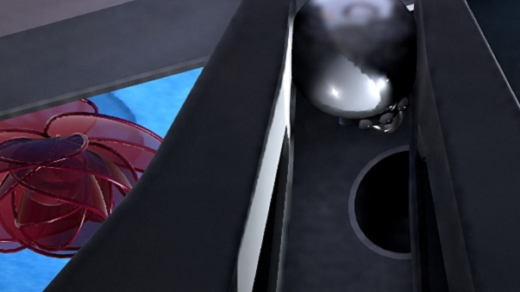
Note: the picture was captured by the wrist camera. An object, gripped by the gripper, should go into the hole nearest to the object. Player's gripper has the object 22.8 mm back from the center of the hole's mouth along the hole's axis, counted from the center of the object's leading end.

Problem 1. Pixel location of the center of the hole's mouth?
(409, 199)
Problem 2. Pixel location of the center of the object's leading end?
(386, 130)
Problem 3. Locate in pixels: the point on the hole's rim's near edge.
(426, 249)
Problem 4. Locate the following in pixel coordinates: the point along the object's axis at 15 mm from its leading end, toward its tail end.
(356, 56)
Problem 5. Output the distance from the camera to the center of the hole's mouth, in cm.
14.0 cm
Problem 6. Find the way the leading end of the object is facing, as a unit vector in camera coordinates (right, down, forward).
[0.14, 0.60, 0.78]
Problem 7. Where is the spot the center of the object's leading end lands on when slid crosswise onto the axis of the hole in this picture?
(377, 111)
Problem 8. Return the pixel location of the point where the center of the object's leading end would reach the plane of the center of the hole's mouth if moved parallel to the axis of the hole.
(417, 217)
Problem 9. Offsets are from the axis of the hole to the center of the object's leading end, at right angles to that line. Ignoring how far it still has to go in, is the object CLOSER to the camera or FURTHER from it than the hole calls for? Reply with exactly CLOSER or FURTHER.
CLOSER
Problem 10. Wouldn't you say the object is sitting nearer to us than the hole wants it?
Yes
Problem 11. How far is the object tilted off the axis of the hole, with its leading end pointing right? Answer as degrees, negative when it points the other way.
+1
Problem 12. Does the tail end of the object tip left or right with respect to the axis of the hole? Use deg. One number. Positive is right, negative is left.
-1
